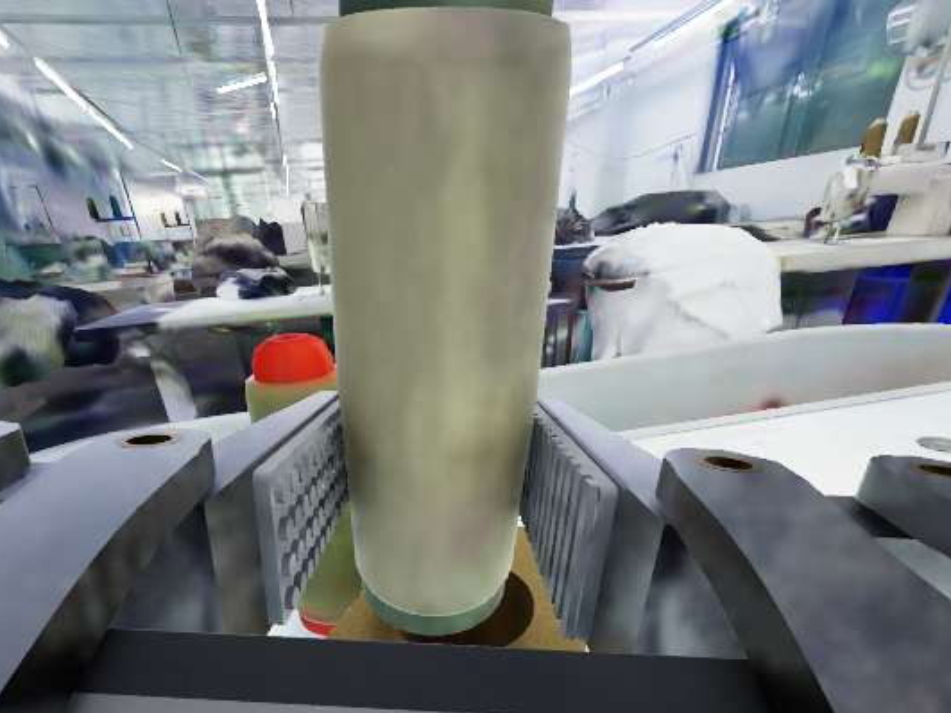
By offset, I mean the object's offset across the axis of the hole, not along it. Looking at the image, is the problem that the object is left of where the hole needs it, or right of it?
It's left of it.

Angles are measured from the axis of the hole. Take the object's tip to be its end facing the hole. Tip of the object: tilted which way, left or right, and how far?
4.0° to the left

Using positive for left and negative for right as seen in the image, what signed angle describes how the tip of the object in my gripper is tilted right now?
4.0°

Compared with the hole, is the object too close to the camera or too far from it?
Too close

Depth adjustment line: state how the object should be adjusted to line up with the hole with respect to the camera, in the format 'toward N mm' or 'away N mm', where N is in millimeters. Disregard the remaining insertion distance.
away 2.9 mm

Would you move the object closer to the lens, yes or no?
No

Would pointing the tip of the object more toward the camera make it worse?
No

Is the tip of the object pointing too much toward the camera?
No

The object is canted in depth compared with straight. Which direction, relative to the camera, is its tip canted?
Away from the camera
